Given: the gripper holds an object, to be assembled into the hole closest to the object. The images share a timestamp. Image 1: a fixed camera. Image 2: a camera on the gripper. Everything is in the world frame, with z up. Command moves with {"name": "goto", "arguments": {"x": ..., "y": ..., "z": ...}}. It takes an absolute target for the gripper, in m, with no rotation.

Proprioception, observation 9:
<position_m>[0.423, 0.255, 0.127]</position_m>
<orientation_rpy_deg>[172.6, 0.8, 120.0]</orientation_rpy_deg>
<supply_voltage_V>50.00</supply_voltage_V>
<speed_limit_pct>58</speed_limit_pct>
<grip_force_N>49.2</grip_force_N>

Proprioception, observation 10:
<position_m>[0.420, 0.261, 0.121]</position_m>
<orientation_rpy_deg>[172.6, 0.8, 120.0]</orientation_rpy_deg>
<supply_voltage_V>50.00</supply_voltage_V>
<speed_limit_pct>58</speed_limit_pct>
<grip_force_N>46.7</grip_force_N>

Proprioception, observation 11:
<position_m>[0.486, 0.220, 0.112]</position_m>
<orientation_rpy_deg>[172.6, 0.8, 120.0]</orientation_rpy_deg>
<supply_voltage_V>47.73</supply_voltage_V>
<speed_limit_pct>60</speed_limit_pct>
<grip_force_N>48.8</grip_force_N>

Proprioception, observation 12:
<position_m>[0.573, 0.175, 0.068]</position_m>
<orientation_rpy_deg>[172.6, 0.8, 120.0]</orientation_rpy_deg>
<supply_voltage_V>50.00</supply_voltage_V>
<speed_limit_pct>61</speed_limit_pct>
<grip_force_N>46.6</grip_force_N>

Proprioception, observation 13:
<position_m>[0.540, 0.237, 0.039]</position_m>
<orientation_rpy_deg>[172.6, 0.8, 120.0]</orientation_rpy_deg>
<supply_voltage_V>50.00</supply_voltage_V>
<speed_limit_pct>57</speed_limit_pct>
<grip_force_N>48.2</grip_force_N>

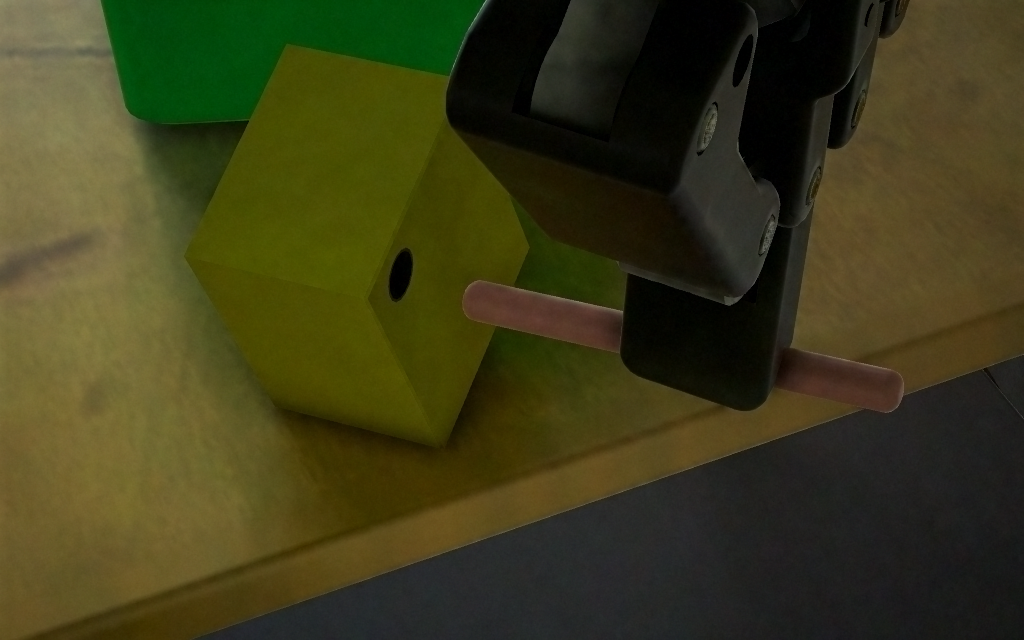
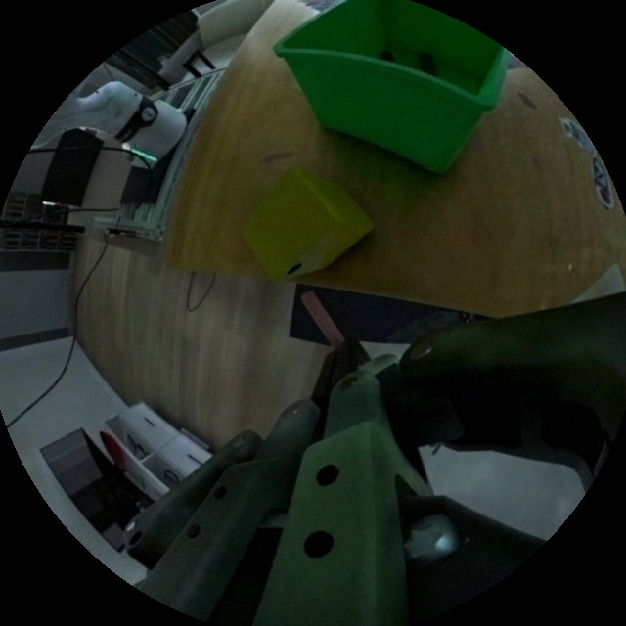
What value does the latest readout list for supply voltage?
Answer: 50.00 V
